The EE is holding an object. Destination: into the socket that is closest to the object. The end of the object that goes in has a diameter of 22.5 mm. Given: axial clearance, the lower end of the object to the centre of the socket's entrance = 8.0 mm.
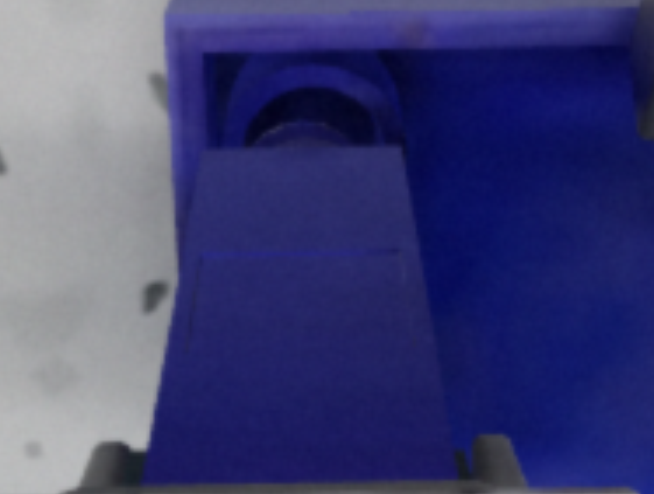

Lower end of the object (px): [303, 176]
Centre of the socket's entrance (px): [313, 156]
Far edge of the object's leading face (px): [303, 232]
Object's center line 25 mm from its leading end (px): [303, 237]
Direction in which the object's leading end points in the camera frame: [0.01, -0.44, 0.90]
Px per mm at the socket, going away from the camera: 5.5
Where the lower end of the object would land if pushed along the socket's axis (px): [304, 162]
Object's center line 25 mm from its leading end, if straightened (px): [302, 230]

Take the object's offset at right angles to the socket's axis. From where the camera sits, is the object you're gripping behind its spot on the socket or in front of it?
Behind

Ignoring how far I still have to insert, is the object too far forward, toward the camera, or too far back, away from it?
It's too far back.

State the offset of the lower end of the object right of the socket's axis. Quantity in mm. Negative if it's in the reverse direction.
-1.6

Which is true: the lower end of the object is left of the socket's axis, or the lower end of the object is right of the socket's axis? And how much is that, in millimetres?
1.6 mm left

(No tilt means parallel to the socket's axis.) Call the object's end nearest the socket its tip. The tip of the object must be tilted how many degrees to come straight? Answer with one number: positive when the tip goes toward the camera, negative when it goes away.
-3°

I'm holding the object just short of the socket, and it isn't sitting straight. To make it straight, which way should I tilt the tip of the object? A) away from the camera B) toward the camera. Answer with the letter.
A
